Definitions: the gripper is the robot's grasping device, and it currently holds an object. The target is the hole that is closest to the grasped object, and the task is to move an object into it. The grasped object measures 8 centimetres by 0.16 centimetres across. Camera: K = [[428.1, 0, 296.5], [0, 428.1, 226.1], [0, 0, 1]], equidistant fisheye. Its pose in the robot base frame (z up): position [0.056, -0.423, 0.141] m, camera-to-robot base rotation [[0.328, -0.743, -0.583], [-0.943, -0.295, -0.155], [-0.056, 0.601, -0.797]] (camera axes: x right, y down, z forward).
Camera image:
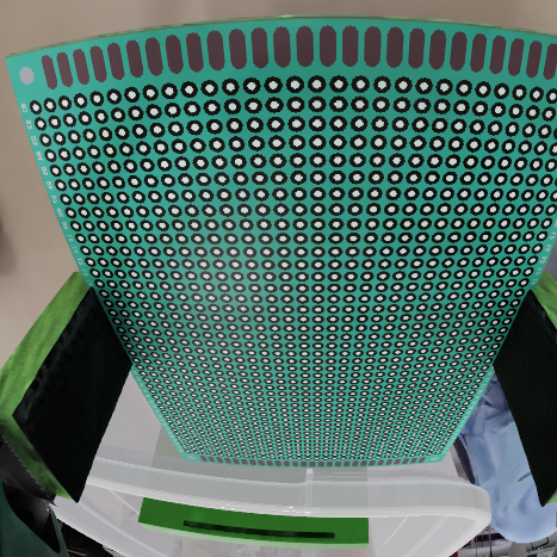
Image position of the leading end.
[312, 465]

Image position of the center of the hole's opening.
[257, 531]

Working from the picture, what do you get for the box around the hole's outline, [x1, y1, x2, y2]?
[183, 520, 334, 538]

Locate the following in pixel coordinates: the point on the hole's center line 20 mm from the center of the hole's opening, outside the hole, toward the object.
[253, 523]

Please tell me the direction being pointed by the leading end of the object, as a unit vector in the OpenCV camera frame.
[0.03, 0.80, 0.60]

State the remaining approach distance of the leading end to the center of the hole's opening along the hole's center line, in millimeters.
Can't tell exactly when looking along the axis: roughly 104 to 130 mm. A side view would help.

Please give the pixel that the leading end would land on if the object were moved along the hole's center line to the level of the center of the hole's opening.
[309, 537]

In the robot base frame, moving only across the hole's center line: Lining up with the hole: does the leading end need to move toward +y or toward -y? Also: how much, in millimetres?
26.1 mm +y

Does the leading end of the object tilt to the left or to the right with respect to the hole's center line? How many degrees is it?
1° right

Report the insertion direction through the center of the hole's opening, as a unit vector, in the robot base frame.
[-0.94, -0.35, 0.00]

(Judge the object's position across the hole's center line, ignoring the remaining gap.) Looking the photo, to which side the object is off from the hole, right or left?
Right

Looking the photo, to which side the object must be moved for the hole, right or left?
Left

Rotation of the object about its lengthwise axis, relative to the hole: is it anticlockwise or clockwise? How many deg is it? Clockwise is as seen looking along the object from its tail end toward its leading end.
1° anticlockwise

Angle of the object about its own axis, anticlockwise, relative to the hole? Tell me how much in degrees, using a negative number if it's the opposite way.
1

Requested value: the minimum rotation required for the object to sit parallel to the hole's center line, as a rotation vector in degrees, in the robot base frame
[0, 0, -1]

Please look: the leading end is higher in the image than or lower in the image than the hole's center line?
Lower

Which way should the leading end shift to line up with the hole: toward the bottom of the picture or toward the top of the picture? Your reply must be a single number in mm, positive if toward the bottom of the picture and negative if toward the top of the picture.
-2.7

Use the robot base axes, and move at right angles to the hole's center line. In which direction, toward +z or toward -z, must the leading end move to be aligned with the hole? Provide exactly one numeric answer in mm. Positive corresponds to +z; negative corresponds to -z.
-1.1
